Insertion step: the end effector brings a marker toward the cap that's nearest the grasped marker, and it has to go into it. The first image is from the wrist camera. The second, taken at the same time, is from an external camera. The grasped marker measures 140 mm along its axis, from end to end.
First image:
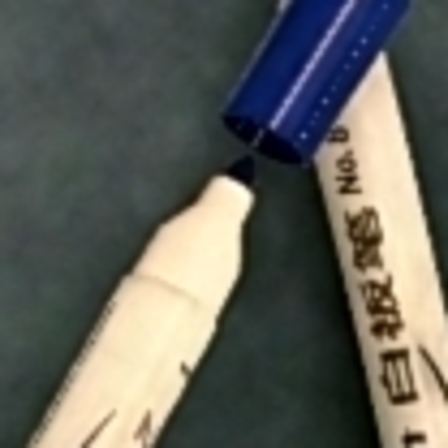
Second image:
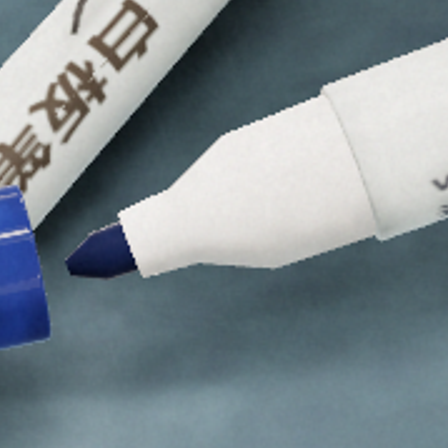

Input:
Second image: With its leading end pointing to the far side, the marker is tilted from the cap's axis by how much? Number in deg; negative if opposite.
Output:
9
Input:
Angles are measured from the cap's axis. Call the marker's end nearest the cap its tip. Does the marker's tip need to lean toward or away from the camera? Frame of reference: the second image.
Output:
It needs to lean toward the camera.
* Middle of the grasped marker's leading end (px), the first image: [249, 158]
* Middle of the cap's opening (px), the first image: [263, 140]
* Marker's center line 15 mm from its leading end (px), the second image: [227, 209]
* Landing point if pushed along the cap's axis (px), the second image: [35, 275]
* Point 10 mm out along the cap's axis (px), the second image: [142, 238]
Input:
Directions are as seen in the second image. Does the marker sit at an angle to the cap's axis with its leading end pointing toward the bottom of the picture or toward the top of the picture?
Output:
Down
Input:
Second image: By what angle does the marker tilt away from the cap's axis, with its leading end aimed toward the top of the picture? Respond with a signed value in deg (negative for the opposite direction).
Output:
-8
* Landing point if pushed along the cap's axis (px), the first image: [260, 142]
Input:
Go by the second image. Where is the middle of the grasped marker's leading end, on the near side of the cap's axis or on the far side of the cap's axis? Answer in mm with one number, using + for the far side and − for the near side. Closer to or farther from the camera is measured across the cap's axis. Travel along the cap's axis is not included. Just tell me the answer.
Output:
1.3
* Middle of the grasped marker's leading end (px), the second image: [68, 268]
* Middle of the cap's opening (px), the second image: [34, 261]
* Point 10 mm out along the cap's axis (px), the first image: [229, 196]
